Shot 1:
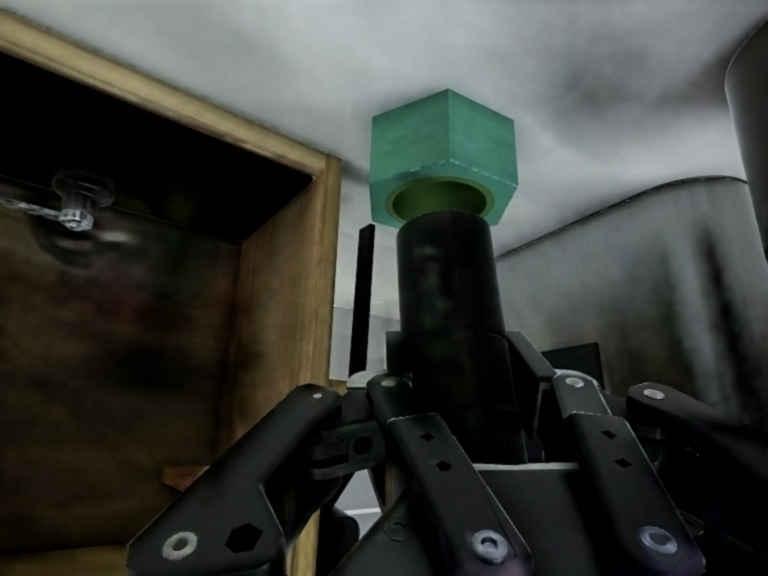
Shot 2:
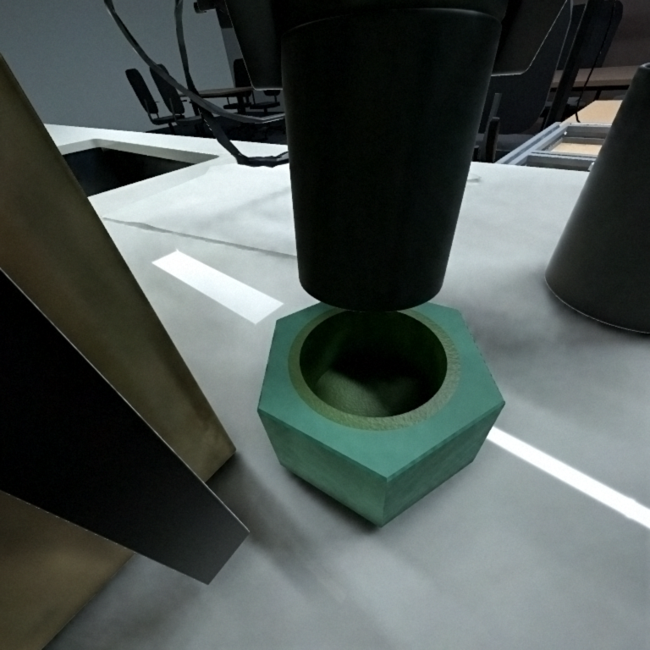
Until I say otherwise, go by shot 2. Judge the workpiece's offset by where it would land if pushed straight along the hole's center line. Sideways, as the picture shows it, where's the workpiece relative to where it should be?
Too far left

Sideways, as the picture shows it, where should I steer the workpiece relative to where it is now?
Further right

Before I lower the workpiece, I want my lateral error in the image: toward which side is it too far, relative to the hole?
The left.

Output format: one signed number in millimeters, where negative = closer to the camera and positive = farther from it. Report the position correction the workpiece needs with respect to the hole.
-11

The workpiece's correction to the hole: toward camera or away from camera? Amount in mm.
Toward camera, 11 mm.

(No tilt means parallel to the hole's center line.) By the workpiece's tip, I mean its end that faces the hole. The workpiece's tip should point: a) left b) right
b

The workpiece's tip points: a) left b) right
a

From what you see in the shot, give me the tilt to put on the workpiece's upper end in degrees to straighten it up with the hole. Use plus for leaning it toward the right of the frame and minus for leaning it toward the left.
-2.8°

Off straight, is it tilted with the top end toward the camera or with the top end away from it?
Top away
